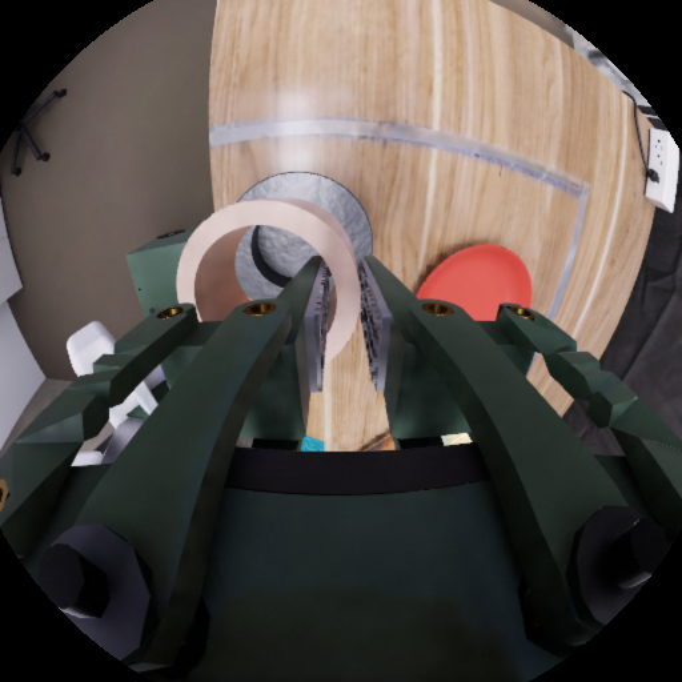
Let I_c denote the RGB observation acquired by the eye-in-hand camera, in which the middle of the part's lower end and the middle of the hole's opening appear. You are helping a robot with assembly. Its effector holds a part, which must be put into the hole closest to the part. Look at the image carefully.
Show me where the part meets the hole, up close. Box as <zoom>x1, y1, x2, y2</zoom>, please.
<zoom>150, 120, 390, 360</zoom>
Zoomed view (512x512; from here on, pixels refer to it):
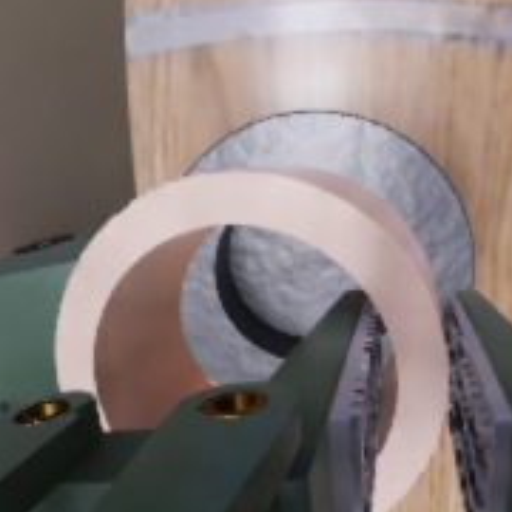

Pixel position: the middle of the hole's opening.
(312, 273)

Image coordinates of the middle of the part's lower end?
(286, 315)

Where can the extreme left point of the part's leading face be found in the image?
(150, 324)

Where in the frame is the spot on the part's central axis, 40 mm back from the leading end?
(248, 368)

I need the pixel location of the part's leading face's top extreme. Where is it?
(277, 165)

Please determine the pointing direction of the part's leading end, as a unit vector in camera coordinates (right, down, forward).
[0.00, -0.51, 0.86]

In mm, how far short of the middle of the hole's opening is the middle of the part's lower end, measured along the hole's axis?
Hard to tell from this far: about 82 to 107 mm. A closer look would settle it.

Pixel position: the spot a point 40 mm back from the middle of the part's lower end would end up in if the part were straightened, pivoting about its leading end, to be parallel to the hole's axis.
(264, 382)

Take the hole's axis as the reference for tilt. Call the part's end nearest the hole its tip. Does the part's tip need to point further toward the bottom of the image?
No

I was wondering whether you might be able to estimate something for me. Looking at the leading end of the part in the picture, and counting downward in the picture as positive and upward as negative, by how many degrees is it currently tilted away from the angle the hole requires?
+5°

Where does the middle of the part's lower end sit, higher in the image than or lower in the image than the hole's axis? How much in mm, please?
higher, 13 mm
